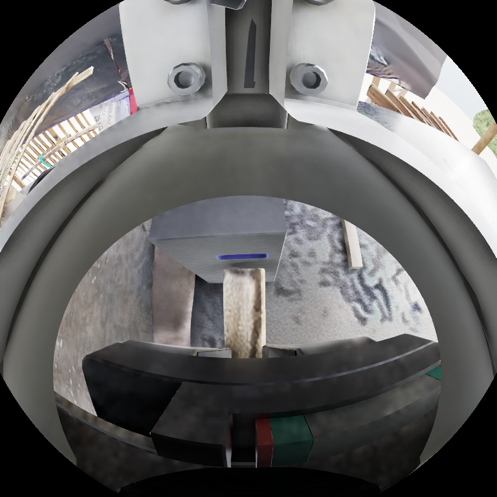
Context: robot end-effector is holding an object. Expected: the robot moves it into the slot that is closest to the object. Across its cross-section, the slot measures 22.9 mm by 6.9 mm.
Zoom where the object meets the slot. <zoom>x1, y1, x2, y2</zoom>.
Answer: <zoom>160, 200, 350, 390</zoom>
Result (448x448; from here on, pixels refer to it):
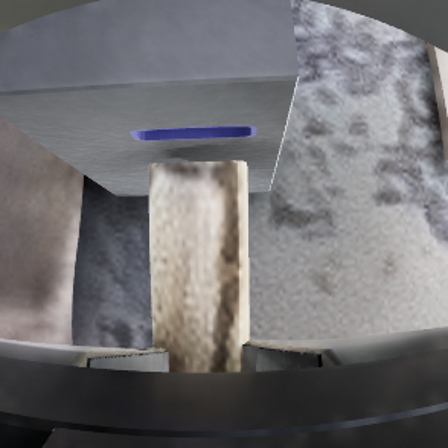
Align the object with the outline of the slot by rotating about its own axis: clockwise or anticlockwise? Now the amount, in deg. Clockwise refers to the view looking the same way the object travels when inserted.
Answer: clockwise, 22.4 degrees
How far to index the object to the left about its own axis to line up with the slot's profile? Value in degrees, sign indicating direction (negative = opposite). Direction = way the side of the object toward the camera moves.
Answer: -22.4
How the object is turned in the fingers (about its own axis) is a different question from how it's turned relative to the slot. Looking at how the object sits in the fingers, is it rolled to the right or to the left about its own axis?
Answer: left
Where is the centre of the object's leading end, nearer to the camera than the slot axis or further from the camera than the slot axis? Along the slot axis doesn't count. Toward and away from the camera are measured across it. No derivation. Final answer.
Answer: further
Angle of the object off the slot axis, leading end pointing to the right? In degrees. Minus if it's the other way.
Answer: -0.5
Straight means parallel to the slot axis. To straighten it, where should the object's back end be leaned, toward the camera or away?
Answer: It should be leaned toward the camera.
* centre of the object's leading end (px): x=195, y=162
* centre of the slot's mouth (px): x=193, y=133
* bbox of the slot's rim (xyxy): [135, 126, 251, 140]
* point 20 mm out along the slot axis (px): x=194, y=234
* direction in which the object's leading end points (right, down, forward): [-0.02, -0.99, 0.14]
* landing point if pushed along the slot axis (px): x=195, y=145
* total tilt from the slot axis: 12.8 degrees
